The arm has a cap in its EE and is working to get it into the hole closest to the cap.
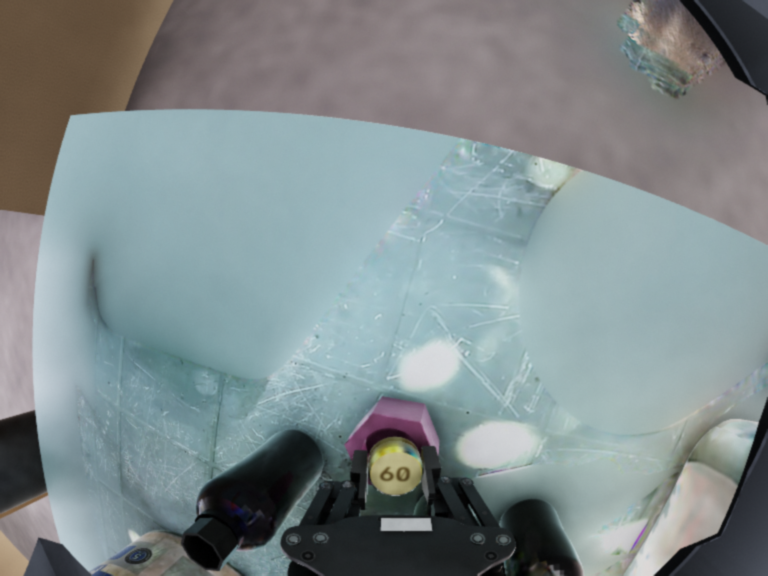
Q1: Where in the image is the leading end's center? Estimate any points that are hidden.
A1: (394, 459)
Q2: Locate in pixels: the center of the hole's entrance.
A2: (390, 454)
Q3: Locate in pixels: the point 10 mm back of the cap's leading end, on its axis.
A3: (394, 467)
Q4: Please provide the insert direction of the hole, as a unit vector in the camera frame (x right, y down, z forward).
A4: [0.17, -0.02, 0.99]
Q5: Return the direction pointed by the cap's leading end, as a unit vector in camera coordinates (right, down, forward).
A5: [-0.01, -0.01, 1.00]
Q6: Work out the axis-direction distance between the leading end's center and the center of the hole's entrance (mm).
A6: 5.5
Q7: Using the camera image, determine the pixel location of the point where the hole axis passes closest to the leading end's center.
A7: (388, 459)
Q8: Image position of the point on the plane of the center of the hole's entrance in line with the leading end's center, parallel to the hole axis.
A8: (395, 454)
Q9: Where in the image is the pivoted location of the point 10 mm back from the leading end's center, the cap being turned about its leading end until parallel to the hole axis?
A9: (391, 467)
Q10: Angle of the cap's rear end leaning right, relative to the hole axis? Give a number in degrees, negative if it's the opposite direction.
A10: 10
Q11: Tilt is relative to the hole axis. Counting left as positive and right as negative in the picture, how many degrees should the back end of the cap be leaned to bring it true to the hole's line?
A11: 10°
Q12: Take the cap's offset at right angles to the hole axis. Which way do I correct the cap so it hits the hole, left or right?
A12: left
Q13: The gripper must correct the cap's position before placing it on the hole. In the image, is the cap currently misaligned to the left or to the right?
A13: To the right
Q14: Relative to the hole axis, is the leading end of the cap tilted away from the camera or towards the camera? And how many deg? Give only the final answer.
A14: 3 degrees away
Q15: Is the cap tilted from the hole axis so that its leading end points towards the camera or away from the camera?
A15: Away
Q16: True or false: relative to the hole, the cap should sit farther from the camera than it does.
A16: True
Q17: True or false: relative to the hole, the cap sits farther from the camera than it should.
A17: False
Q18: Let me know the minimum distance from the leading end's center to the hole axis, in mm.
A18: 3.1
